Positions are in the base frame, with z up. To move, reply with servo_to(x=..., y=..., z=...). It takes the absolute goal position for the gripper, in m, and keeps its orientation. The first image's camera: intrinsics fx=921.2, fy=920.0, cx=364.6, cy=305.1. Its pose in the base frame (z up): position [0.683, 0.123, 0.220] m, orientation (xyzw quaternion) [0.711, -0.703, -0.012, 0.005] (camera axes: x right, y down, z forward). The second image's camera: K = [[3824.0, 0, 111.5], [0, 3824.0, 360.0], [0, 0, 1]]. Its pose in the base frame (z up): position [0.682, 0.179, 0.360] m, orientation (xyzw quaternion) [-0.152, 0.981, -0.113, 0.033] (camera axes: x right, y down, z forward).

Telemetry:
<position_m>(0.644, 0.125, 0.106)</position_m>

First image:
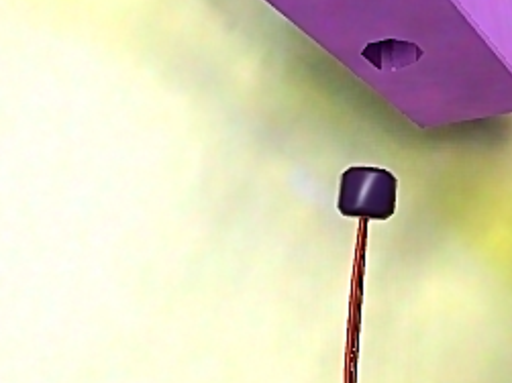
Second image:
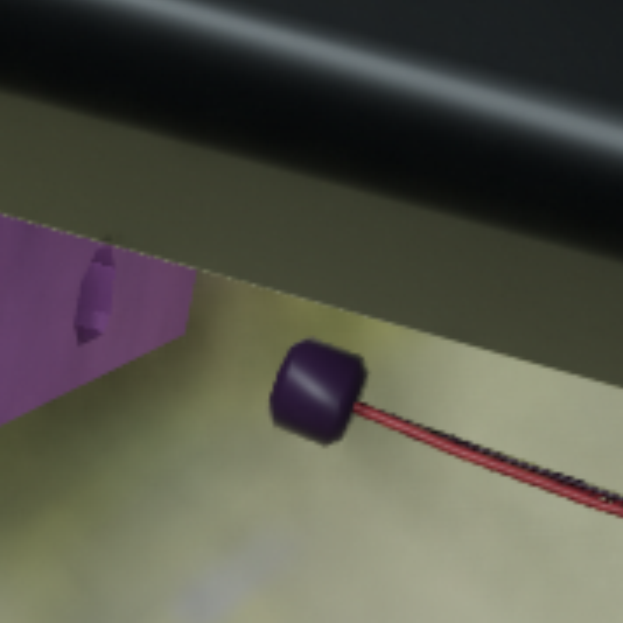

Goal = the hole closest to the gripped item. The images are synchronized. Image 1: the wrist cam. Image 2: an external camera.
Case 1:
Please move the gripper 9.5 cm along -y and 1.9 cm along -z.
servo_to(x=0.644, y=0.030, z=0.087)
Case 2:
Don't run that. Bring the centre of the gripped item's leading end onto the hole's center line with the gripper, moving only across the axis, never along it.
servo_to(x=0.644, y=0.122, z=0.105)
